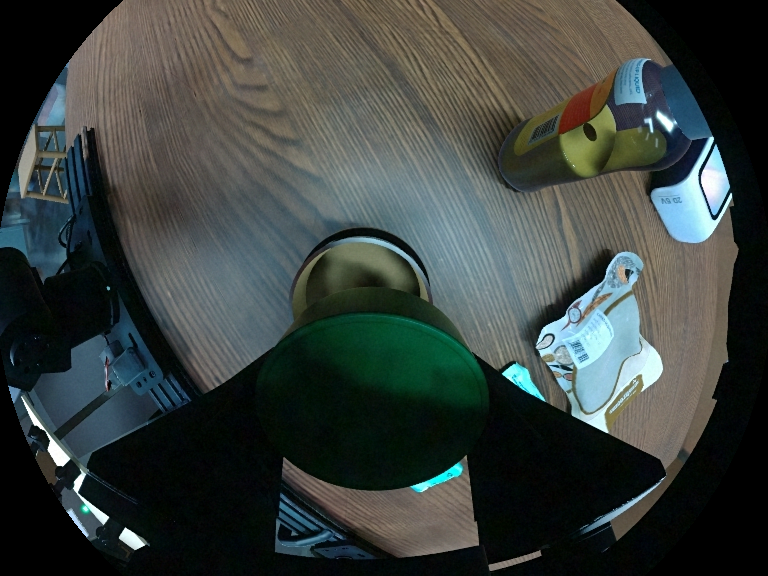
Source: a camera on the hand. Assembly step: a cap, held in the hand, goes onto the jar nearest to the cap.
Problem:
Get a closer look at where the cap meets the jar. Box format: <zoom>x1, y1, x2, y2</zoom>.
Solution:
<zoom>190, 170, 550, 530</zoom>
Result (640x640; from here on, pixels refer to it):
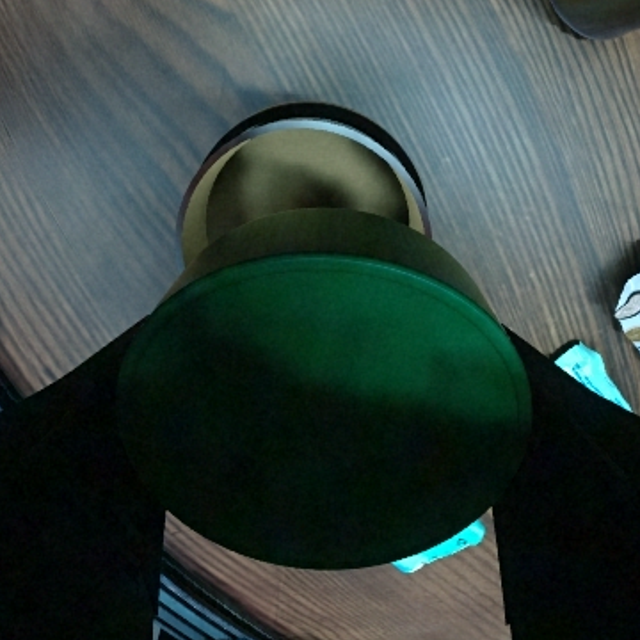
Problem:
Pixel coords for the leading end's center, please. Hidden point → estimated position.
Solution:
[325, 377]
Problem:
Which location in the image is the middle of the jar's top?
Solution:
[301, 253]
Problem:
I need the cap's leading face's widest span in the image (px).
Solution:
338 px
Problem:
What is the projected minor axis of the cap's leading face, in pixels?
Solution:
284 px
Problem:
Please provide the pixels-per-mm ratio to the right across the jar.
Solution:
4.5
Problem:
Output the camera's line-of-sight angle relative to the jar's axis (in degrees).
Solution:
18°
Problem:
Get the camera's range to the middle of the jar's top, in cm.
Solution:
10.7 cm
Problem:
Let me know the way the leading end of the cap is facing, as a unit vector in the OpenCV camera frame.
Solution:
[-0.01, -0.23, 0.97]
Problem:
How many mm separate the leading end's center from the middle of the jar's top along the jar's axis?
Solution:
21.9 mm
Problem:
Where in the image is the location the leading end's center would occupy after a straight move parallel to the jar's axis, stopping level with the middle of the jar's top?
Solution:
[326, 327]
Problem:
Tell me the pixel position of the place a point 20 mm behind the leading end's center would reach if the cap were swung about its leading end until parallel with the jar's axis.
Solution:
[324, 443]
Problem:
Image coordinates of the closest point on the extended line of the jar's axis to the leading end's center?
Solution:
[294, 291]
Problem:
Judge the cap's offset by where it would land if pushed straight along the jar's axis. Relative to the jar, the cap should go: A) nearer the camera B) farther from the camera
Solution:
A
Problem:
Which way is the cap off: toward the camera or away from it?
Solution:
Away from the camera, 17.7 mm.
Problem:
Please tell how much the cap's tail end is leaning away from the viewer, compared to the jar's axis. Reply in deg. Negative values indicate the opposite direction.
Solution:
1
